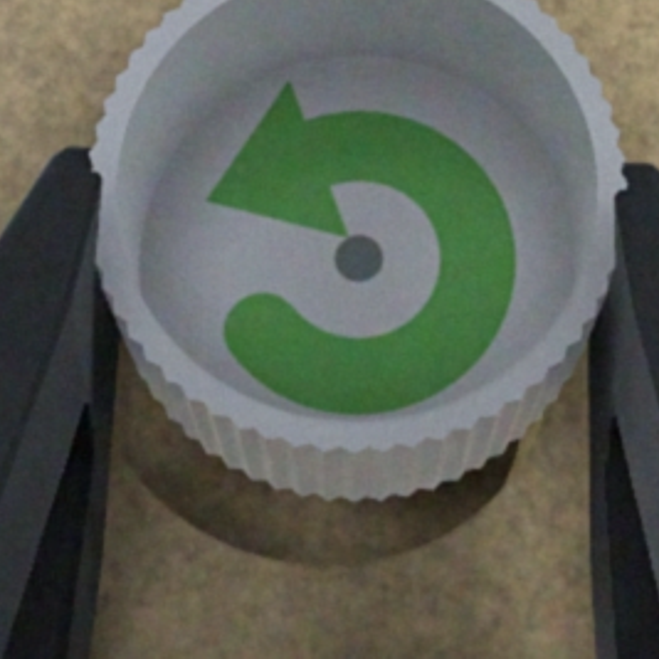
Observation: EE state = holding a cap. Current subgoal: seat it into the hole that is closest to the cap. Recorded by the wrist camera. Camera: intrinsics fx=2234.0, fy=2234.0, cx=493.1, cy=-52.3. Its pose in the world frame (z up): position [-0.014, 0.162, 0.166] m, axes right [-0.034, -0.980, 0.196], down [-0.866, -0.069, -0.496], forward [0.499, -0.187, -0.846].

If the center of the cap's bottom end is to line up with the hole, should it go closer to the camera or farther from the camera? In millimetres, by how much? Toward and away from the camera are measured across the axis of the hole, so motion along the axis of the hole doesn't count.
1.5 mm closer
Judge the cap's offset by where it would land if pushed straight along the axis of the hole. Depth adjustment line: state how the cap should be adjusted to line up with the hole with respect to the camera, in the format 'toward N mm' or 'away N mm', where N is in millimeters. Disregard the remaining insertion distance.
toward 1.5 mm
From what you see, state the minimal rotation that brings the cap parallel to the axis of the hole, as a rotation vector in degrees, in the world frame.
[8, 5, 0]
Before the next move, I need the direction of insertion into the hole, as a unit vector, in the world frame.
[0.00, 0.00, -1.00]
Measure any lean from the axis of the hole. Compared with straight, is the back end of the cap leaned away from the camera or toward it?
Toward the camera
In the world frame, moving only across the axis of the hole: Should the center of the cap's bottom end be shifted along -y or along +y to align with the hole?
+y
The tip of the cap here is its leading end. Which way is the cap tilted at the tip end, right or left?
Right
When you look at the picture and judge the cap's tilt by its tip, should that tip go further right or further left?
The tip should go further left.
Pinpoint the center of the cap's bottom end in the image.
(358, 266)
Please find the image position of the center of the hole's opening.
(323, 326)
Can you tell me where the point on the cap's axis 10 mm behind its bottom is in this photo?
(358, 219)
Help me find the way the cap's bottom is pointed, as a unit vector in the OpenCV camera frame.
[-0.05, 0.42, 0.91]
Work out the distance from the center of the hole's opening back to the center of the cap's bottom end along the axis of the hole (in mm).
8.2
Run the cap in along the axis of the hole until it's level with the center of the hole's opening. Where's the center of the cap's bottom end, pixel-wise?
(341, 311)
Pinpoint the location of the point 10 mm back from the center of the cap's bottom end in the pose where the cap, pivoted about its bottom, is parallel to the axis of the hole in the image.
(381, 205)
